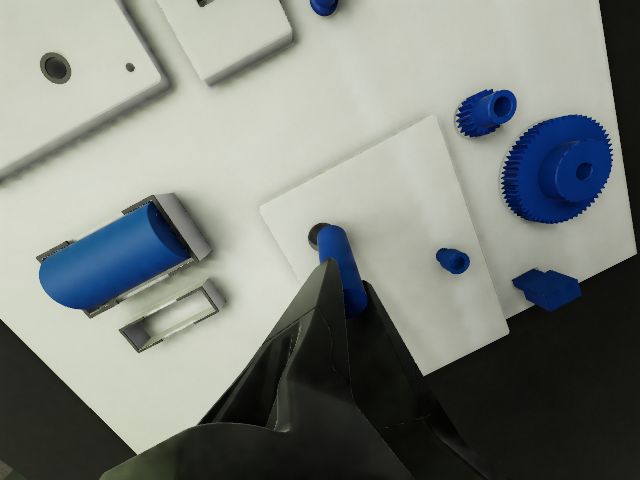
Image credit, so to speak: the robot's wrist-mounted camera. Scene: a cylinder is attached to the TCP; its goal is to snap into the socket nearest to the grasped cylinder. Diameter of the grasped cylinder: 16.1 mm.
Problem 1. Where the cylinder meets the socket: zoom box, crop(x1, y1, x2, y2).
crop(300, 200, 420, 320)
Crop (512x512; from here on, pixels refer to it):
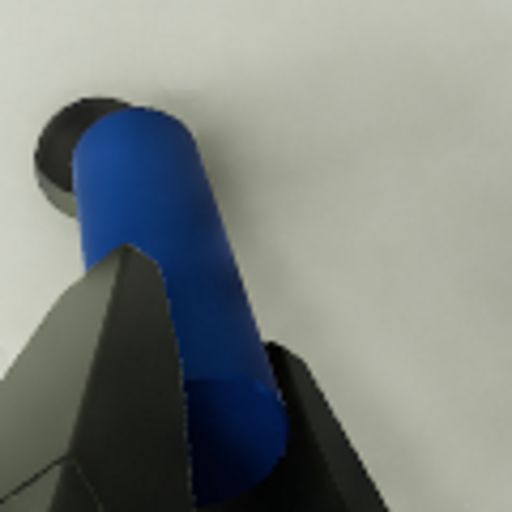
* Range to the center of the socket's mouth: 13.7 cm
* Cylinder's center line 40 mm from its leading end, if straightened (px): (197,264)
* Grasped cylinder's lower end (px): (135,162)
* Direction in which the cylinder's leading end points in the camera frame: [-0.07, -0.50, 0.86]
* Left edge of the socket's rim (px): (34,162)
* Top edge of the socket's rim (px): (99,96)
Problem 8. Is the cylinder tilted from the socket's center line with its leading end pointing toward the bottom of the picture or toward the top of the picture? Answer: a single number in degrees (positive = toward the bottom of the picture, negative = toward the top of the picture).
-16
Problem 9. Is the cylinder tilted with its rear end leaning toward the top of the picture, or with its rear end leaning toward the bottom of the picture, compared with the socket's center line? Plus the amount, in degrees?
Down, 16°
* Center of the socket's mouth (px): (99,160)
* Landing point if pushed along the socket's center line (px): (130,154)
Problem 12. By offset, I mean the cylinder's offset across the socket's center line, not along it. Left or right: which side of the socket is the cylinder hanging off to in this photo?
right
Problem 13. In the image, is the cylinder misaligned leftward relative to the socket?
No
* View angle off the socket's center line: 15°
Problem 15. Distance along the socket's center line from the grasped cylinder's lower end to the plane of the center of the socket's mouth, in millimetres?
Unclear when looking along the axis: roughly 0 to 8 mm. A look from the side would settle it.
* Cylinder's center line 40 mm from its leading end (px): (182,374)
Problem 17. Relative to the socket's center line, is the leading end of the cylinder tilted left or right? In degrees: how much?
Right, 1°
